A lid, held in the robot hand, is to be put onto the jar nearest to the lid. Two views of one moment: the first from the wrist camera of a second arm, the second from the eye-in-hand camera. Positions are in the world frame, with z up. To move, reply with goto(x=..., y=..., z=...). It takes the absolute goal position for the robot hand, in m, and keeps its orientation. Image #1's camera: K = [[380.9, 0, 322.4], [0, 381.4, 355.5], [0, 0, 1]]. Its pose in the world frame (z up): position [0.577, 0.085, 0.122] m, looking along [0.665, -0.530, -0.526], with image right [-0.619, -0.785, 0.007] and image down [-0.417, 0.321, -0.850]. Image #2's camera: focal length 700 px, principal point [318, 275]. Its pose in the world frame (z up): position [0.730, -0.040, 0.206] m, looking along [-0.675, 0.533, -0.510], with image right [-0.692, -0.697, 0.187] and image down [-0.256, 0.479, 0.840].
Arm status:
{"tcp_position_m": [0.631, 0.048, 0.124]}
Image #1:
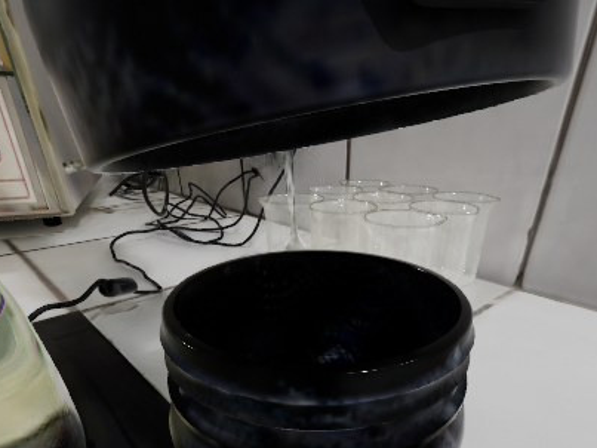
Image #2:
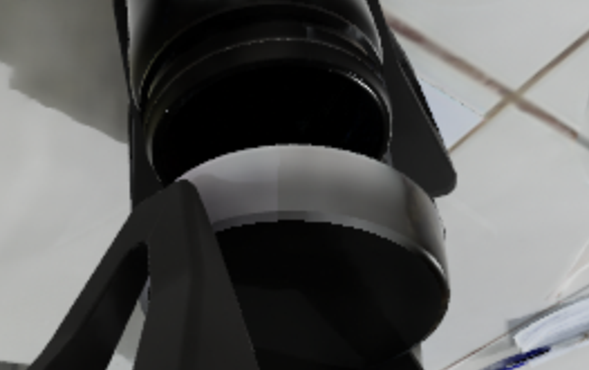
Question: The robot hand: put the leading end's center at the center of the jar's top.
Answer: goto(x=0.633, y=0.047, z=0.098)
